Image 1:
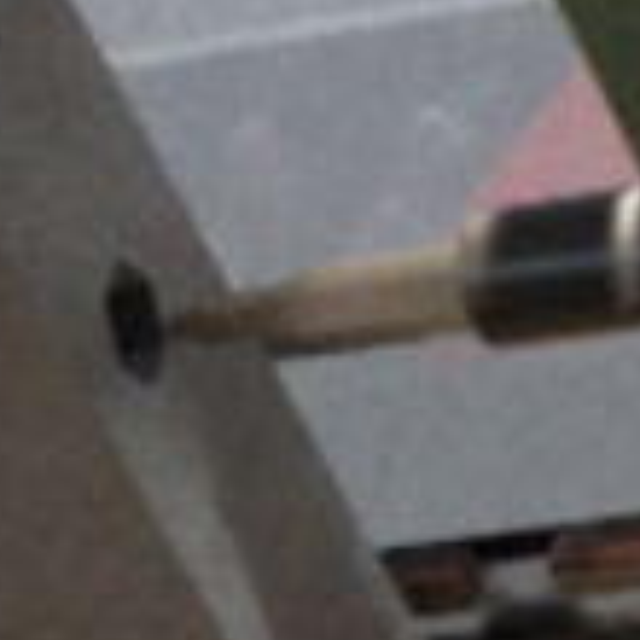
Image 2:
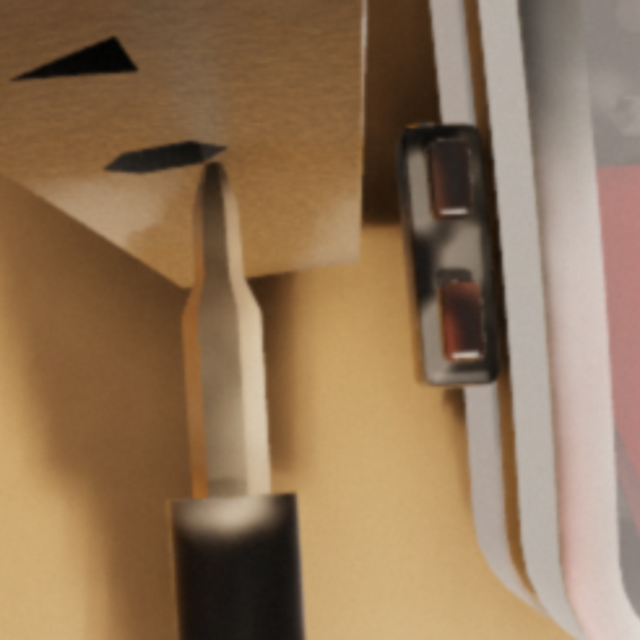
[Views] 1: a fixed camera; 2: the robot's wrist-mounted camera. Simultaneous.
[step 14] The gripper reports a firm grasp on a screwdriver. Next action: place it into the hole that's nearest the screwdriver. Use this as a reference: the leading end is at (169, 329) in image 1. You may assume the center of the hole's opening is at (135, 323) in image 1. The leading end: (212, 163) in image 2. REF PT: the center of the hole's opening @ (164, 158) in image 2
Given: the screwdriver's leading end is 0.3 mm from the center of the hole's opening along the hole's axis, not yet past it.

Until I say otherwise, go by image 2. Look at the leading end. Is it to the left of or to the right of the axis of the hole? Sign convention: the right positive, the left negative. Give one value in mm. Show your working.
Leading end at (212, 163), hole at (164, 158)
Gap along the axis ≈ 0.3 mm
Pushed straight in, it lands at (212, 159)
Its miss has a component of 46.6 px to the right
Scale that way ≈ 19.39 px/mm
Offset = 46.6 / 19.39 = 2.4 mm
=> +2.4

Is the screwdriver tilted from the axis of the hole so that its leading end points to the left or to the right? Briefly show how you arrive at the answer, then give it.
Leading end at (212, 163)
20 mm back along its center line: (233, 523)
If it were straight, that would be at (266, 519)
The difference has a component of 33.4 px to the left
At about 18.56 px/mm, that's 33.4 / 18.56 = 1.8 mm
Its rear end leans asin(1.8 / 20) = 5° that way, so its leading end points to the right
=> right

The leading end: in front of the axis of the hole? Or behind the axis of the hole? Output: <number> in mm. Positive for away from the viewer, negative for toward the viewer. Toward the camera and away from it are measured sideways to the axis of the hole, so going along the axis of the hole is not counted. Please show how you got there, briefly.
Image 2: leading end at (212, 163), hole at (164, 158)
Image 1: leading end at (169, 329), hole at (135, 323)
Let g be the gap along the axis, d the offset away from image 2's camera, and s the offset to the right in image 2
s ≈ 2.4 mm
In image 2 it looks 0.7 mm out along the axis: 0.98 g + 0.21 d = 0.7
In image 1 it looks 0.6 mm across the axis (down is positive): 0.84 d - 0.54 s = 0.6
Solving: g = 0.2 mm, d = 2.3 mm
=> +2.3

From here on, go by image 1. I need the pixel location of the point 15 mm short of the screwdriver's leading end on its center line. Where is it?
(429, 289)

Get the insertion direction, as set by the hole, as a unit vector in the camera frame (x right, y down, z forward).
[-0.94, 0.17, 0.31]

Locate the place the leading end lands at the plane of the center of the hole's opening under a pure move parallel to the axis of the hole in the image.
(165, 330)

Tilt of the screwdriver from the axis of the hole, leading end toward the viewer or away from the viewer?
away

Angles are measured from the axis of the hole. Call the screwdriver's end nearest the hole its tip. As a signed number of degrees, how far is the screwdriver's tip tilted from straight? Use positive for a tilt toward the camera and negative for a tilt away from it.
-5°
